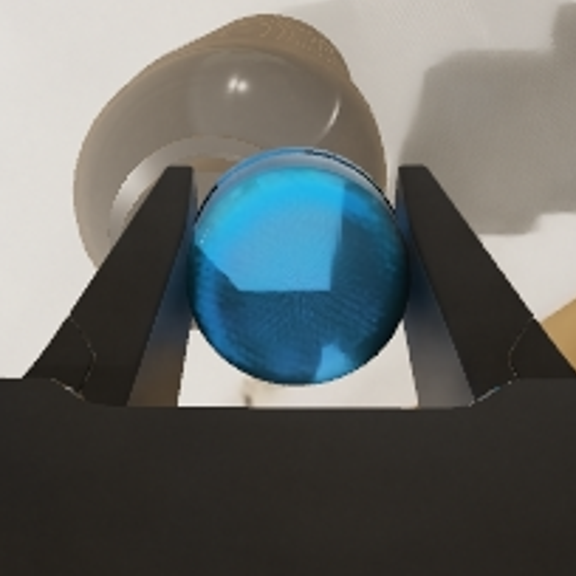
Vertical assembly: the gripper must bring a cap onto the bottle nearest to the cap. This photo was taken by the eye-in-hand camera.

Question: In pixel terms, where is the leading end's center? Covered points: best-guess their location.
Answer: (295, 251)
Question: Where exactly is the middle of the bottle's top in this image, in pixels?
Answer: (202, 252)
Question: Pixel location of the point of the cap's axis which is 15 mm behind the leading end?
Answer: (299, 278)
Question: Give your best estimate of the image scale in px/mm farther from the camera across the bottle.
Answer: 6.2
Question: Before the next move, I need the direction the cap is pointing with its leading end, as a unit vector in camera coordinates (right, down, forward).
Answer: [0.02, -0.13, 0.99]
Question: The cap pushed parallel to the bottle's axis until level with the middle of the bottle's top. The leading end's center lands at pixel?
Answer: (295, 243)
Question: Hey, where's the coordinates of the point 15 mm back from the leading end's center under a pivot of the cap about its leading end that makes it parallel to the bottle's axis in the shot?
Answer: (298, 285)
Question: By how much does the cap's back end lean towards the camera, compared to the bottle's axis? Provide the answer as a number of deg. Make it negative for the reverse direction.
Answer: 4
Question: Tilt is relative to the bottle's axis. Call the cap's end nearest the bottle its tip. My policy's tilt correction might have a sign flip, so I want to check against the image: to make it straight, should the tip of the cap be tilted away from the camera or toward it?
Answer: The tip should be tilted toward the camera.
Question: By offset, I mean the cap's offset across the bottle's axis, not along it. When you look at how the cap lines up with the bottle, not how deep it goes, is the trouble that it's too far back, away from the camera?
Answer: No
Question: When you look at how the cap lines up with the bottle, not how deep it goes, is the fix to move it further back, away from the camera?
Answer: Yes
